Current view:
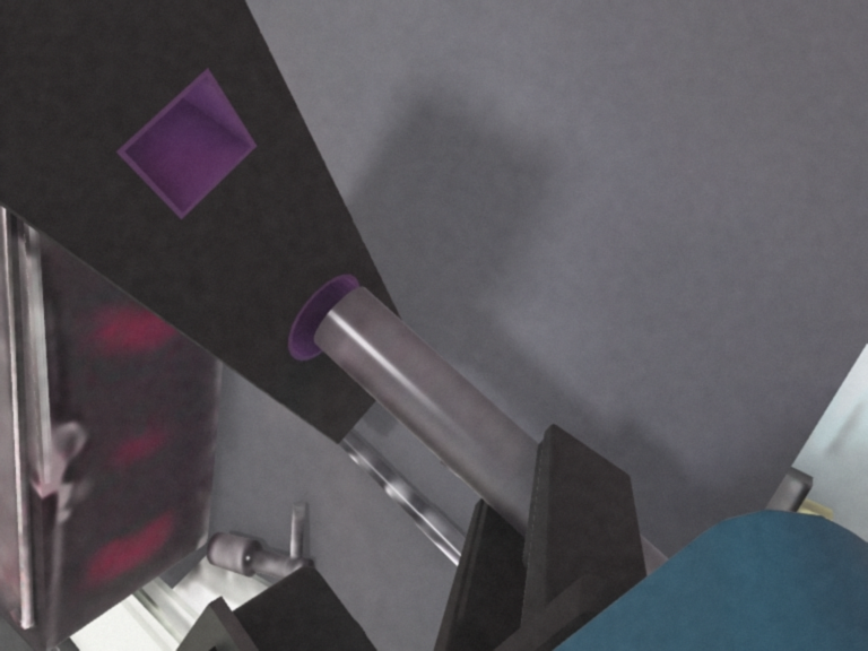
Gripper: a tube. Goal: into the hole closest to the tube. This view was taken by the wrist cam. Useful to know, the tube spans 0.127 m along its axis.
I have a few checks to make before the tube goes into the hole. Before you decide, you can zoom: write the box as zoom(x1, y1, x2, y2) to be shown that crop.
zoom(240, 150, 550, 460)
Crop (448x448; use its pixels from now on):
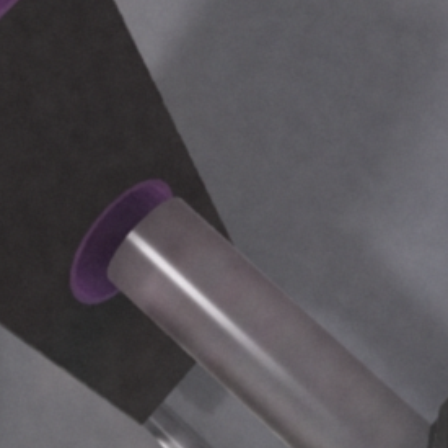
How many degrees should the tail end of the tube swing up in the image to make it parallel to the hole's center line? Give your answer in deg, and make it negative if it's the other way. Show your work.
Leading end at (139, 234)
50 mm back along its center line: (339, 417)
If it were straight, that would be at (347, 399)
The difference has a component of 18.7 px down in the image
At about 5.8 px/mm, that's 18.7 / 5.8 = 3.2 mm
Its tail end leans asin(3.2 / 50) = 4° that way, so its leading end points up in the image
So: 4
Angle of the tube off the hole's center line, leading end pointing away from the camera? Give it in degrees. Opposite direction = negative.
-11
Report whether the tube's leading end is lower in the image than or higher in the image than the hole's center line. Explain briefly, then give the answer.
Leading end at (139, 234), hole at (124, 243)
Gap along the axis ≈ 2.7 mm
Pushed straight in, it lands at (129, 226)
Its miss has a component of 16.5 px up in the image
Scale that way ≈ 5.3 px/mm
Offset = 16.5 / 5.3 = 3.1 mm
So: Higher
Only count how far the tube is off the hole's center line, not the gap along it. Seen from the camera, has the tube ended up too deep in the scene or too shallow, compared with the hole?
Too shallow
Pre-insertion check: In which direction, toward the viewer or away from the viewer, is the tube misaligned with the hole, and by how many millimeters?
Toward the viewer, 2.6 mm
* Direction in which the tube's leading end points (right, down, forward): [-0.74, -0.65, 0.16]
